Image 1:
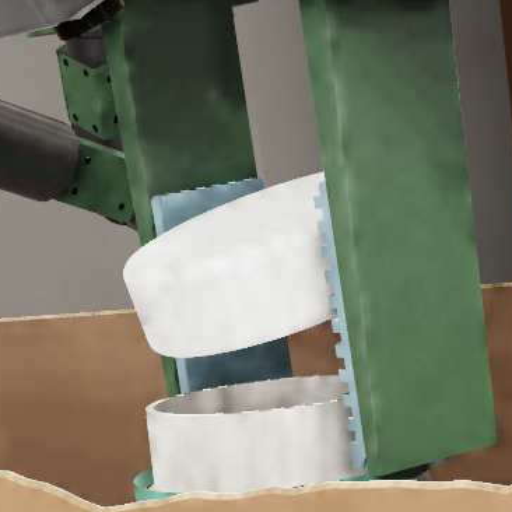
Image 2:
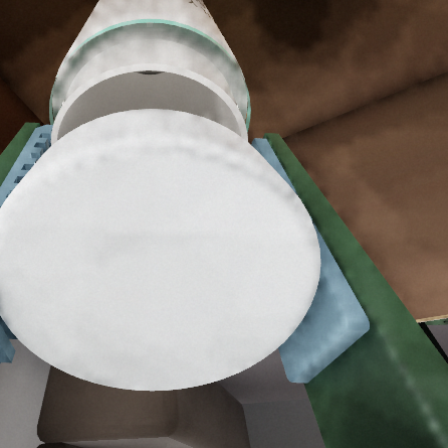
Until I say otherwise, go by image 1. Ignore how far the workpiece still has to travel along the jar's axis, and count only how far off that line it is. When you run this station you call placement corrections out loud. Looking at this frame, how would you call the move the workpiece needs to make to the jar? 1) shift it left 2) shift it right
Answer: 1
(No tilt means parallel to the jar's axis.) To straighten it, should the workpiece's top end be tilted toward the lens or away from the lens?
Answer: Away from the lens, 9 degrees.
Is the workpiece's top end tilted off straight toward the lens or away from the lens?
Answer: Toward the lens, 9 degrees.
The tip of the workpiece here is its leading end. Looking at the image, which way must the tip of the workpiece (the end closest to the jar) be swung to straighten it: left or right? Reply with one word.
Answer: left
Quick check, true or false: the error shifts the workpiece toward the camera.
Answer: False
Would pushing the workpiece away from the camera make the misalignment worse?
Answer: Yes
